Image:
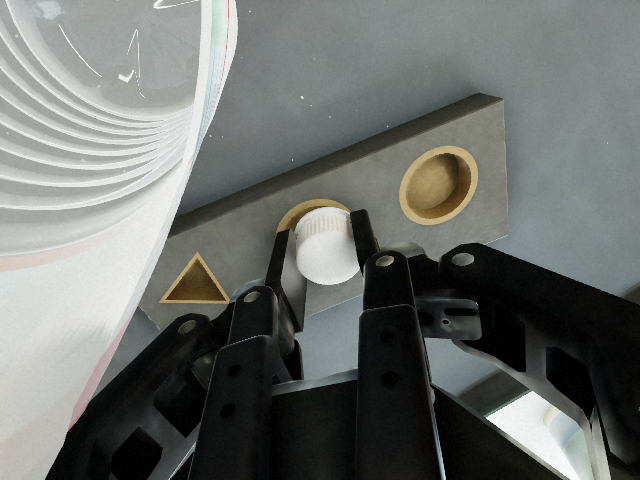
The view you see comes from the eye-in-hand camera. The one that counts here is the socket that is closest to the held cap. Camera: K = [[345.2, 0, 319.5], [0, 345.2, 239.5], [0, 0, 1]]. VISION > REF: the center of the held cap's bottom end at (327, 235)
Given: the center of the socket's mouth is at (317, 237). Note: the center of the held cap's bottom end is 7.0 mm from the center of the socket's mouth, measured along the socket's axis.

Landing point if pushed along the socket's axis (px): (324, 227)
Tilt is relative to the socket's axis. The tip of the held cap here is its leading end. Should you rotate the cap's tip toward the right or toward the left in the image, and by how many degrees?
Toward the left, 11°
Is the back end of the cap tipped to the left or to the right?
left
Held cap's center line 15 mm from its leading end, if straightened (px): (336, 255)
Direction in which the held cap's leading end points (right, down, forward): [-0.03, -0.59, 0.81]
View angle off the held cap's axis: 35°
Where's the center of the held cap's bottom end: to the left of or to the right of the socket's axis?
Right
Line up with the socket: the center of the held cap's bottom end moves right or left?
Left
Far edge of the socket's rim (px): (328, 263)
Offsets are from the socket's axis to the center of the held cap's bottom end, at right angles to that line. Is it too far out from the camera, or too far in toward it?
Too far in toward the camera, 3.4 mm.
